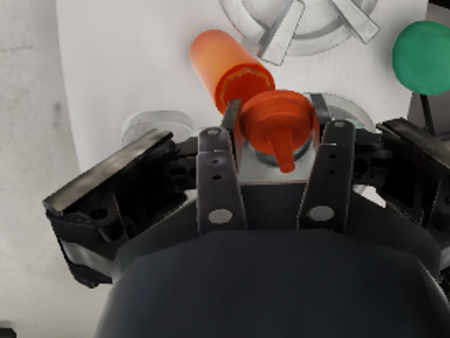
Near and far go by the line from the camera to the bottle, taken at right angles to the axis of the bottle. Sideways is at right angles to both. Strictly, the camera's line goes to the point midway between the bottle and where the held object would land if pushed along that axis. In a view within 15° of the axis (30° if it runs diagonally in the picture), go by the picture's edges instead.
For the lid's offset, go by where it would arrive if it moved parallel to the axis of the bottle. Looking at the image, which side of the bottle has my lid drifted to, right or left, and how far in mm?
Right, 6.6 mm
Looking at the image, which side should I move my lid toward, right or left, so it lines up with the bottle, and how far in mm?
Left, 6.6 mm
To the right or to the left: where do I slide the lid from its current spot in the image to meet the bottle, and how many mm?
To the left, 6.6 mm
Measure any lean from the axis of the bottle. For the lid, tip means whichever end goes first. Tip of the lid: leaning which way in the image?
Right
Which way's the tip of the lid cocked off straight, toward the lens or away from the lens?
Toward
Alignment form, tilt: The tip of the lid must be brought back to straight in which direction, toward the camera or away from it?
The tip must be brought back 10° away from the camera.
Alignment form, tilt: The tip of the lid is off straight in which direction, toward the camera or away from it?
The tip is off straight by 10° toward the camera.
